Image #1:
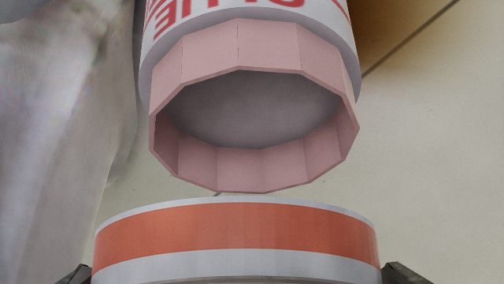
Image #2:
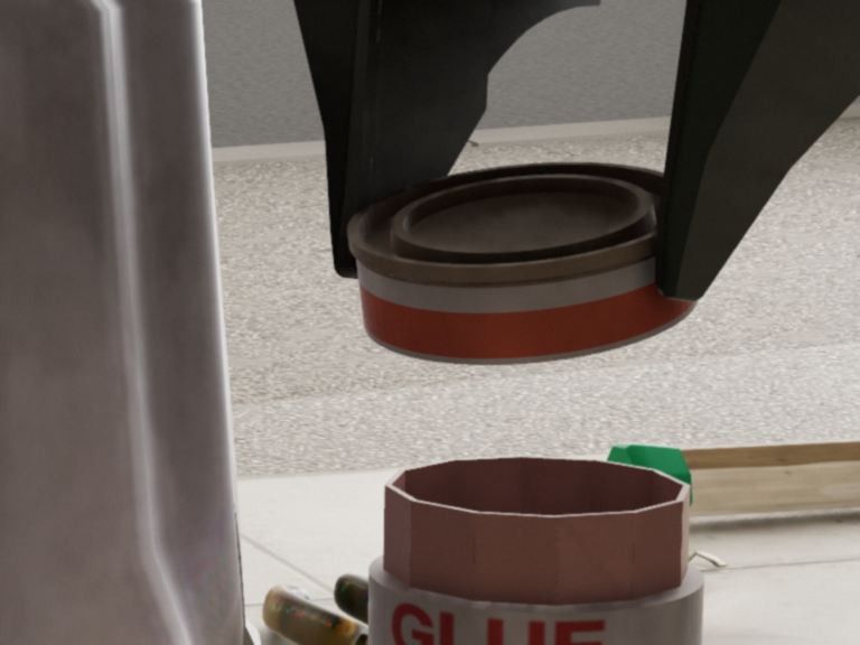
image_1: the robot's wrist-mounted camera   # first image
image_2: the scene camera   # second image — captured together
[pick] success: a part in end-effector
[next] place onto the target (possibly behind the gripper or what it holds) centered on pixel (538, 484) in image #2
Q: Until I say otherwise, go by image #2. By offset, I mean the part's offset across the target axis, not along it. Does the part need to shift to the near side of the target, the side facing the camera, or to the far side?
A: near
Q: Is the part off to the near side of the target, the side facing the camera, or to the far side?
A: far
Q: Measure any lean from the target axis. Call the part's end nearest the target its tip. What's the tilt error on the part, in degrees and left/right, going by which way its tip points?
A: 7° right
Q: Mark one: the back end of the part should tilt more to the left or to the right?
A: right
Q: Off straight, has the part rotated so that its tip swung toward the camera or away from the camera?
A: Away from the camera
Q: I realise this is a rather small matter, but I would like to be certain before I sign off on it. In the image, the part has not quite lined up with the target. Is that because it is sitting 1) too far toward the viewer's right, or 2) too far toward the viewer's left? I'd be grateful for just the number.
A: 2
